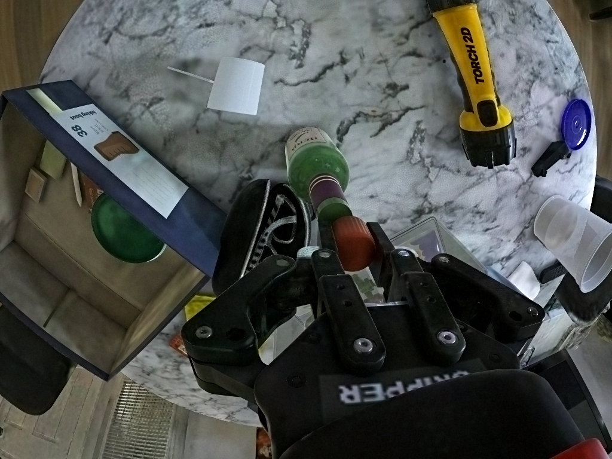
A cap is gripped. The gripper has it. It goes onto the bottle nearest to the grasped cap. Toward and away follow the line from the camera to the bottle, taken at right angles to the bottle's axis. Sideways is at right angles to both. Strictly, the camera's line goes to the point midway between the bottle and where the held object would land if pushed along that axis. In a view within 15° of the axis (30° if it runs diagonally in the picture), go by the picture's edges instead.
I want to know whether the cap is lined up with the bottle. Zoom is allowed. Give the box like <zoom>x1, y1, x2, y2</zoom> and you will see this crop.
<zoom>280, 180, 380, 280</zoom>
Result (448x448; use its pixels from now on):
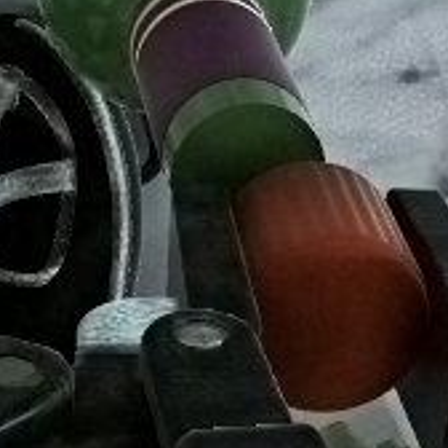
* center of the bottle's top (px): (248,175)
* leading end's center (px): (304,245)
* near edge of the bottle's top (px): (222,108)
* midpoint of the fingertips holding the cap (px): (298,258)
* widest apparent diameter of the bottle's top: 159 px
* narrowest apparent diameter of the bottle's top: 138 px
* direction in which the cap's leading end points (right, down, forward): [-0.03, -0.43, 0.90]
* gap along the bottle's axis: 6 mm
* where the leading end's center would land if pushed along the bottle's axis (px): (295,223)
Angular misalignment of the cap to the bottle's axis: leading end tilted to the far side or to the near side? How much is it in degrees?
5.1° to the far side
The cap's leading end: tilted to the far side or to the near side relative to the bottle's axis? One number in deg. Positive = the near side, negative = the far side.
-5.1
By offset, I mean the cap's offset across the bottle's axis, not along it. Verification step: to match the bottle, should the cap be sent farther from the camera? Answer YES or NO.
NO
